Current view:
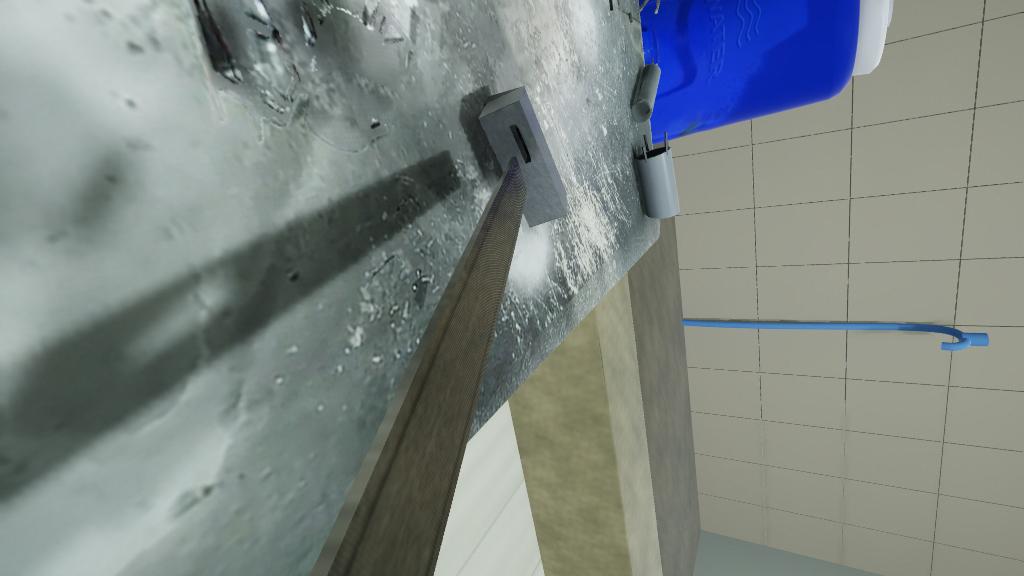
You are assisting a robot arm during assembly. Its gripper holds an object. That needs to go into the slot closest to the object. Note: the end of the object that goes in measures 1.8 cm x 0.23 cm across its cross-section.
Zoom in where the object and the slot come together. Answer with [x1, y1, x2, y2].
[470, 100, 610, 240]
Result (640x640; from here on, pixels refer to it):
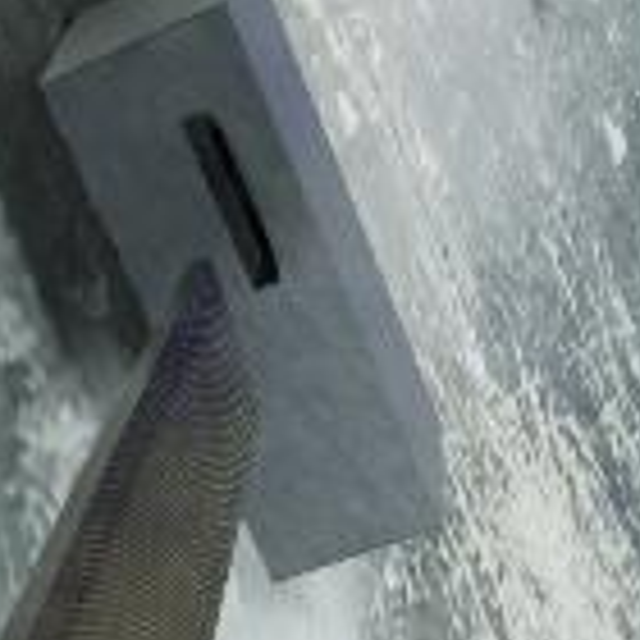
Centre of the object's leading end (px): (228, 345)
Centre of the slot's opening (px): (233, 201)
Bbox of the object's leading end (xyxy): [189, 256, 262, 431]
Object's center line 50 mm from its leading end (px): (153, 575)
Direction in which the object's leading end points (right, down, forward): [0.13, -0.55, 0.82]
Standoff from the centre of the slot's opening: 25.7 mm
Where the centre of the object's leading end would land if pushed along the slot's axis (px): (249, 250)
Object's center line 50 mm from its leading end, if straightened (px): (173, 604)
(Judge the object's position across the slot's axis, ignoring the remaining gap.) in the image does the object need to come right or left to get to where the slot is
left
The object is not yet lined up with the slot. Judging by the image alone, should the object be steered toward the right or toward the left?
Toward the left
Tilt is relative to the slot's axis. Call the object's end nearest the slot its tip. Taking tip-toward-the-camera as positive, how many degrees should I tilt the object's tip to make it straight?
2 degrees
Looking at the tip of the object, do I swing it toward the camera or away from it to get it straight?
Toward
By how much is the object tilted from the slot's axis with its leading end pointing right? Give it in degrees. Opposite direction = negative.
2
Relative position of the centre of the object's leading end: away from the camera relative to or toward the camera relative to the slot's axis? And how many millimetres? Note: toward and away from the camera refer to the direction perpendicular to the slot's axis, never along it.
Away, 4.7 mm
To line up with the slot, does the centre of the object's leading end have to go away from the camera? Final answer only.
No
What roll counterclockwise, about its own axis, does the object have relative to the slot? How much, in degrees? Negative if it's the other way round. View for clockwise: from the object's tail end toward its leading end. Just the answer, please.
-6
